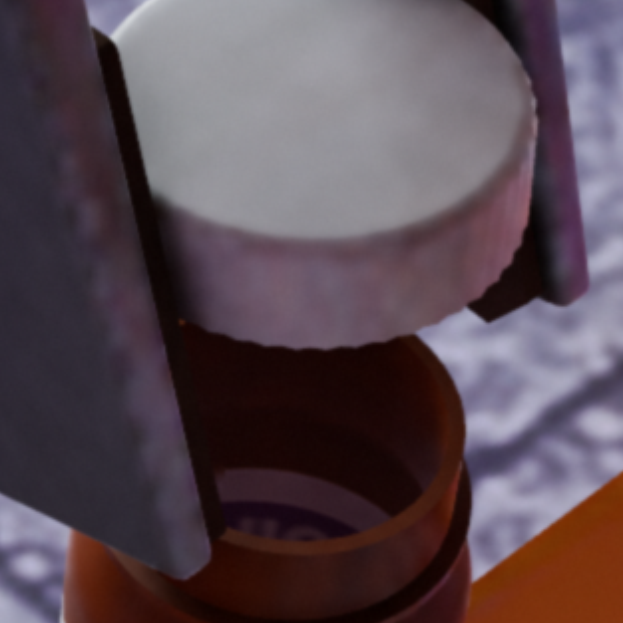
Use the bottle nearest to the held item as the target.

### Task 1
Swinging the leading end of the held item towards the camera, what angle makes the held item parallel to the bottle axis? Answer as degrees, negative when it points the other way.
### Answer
-3

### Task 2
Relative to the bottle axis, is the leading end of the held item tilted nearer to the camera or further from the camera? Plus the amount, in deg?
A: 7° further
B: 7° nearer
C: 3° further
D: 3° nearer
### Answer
D

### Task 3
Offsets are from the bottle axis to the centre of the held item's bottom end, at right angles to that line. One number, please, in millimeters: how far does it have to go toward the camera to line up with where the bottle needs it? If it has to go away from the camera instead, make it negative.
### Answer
-1 mm

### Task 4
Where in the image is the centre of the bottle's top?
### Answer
[290, 416]

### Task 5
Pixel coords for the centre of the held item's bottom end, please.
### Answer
[306, 191]

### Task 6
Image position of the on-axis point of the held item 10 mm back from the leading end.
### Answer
[311, 101]

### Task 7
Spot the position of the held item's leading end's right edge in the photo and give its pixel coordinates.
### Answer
[529, 212]

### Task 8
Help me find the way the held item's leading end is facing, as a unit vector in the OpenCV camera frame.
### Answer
[-0.03, 0.74, 0.68]

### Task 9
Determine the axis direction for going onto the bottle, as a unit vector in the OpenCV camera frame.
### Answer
[-0.09, 0.70, 0.71]

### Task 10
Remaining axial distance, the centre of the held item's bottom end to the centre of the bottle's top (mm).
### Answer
29 mm
